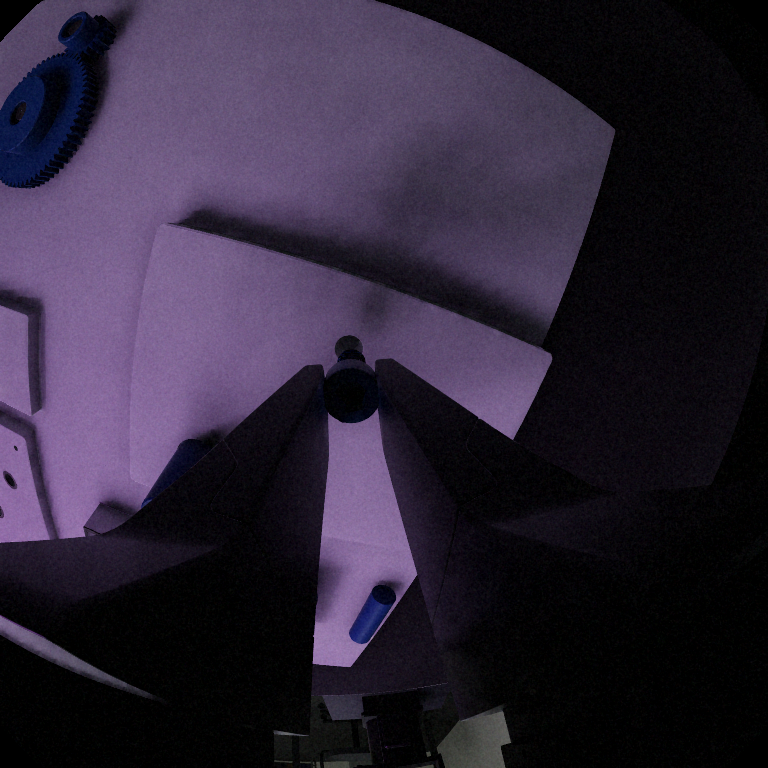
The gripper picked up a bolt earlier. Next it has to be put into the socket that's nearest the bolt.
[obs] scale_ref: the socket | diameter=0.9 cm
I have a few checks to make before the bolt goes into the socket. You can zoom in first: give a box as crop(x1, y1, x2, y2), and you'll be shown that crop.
crop(300, 320, 400, 420)
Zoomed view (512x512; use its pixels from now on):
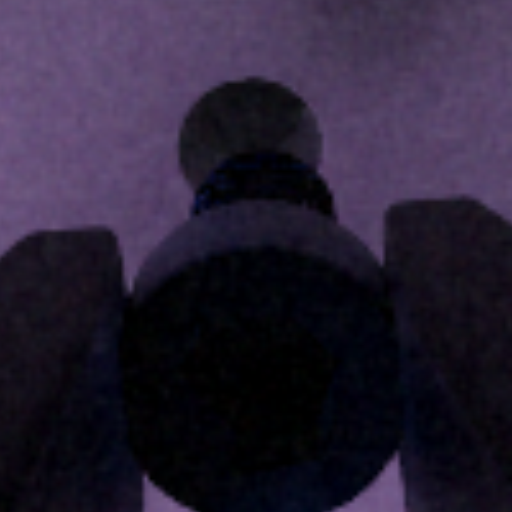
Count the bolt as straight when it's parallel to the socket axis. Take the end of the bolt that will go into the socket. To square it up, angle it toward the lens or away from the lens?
Toward the lens
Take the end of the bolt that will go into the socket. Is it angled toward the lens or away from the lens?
Away from the lens
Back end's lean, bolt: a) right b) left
b
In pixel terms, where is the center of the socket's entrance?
[250, 148]
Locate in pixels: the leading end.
[263, 218]
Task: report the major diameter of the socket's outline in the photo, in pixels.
142 px
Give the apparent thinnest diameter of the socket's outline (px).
135 px
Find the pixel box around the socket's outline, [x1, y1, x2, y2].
[180, 79, 320, 215]
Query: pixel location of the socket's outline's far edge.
[261, 215]
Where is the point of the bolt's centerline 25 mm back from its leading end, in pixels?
[256, 362]
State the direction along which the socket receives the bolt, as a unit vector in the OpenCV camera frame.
[-0.13, -0.36, 0.92]
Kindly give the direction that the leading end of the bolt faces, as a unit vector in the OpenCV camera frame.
[-0.07, -0.31, 0.95]
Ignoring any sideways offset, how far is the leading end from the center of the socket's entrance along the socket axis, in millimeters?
12.9 mm
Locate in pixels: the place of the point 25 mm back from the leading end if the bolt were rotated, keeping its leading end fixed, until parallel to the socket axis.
[291, 389]
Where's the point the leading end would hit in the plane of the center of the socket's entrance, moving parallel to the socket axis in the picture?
[254, 157]
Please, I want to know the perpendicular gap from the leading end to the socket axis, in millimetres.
0.6 mm
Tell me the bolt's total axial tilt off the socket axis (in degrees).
5°
